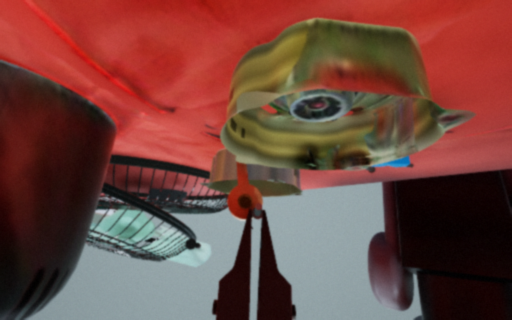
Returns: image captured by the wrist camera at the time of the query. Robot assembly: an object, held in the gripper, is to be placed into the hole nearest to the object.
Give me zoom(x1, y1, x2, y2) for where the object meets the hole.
zoom(210, 160, 310, 260)
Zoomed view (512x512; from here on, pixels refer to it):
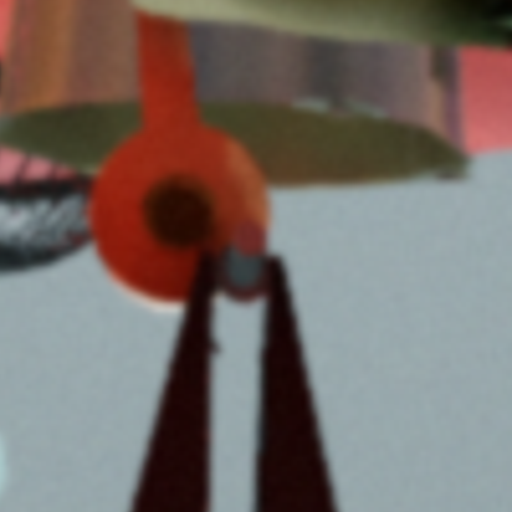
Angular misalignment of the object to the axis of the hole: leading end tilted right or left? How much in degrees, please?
2° right
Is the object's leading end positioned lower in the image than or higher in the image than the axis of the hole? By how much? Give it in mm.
7 mm lower
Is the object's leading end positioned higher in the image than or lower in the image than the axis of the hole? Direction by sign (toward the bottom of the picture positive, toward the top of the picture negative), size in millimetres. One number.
7
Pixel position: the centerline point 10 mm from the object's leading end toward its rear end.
[246, 256]
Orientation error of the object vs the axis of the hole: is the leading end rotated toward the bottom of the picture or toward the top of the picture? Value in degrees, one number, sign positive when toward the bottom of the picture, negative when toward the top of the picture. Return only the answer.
7
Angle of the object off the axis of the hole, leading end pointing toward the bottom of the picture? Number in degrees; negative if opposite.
7
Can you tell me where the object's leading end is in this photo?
[242, 276]
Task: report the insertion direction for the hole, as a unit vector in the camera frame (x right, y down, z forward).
[-0.06, 0.29, 0.96]
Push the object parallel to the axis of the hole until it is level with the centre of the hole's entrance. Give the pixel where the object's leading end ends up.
[242, 276]
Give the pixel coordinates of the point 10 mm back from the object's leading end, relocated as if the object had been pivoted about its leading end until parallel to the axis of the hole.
[249, 268]
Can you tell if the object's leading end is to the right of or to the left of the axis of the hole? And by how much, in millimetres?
7 mm right
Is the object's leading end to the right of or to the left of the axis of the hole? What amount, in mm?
7 mm right
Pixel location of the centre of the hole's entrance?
[180, 210]
